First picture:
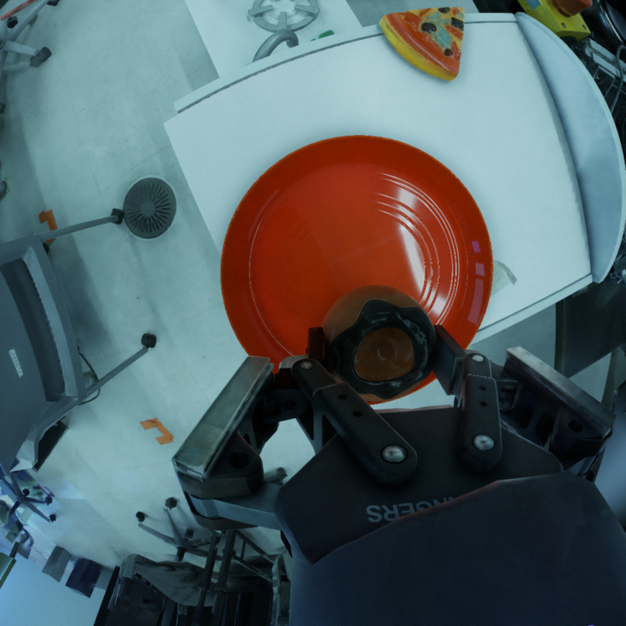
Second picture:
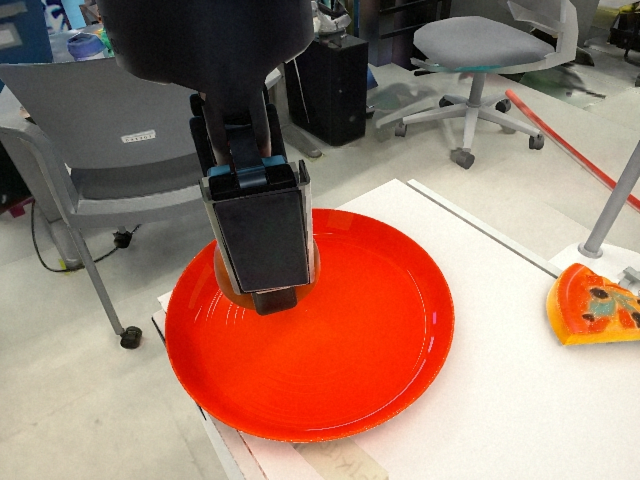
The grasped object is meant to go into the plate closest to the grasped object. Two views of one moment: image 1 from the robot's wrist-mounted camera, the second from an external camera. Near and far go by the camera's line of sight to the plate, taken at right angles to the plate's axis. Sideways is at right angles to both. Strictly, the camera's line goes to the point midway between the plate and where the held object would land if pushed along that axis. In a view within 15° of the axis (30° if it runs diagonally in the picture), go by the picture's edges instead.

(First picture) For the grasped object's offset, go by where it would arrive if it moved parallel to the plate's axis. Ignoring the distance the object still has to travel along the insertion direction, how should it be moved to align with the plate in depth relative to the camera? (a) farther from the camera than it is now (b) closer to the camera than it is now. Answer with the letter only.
b

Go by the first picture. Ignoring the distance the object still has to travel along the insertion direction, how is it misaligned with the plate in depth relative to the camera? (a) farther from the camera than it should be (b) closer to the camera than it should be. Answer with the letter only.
a

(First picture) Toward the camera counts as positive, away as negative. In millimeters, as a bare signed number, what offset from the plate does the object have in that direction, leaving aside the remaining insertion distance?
-20.2

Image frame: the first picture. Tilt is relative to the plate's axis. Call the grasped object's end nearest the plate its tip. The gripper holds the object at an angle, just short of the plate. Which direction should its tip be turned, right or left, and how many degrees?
Right, 2 degrees

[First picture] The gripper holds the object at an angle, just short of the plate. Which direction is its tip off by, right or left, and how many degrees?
Left, 2 degrees

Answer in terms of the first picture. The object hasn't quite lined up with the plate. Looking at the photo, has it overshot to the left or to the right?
It has overshot to the left.

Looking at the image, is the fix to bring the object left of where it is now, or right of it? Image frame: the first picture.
The fix is to bring it right.

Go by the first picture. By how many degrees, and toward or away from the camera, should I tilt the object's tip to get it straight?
3 degrees, toward the camera.

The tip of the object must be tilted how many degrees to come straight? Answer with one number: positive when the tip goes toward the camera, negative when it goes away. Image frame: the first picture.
+3°

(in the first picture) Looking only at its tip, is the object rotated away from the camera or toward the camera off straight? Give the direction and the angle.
Away from the camera, 3°
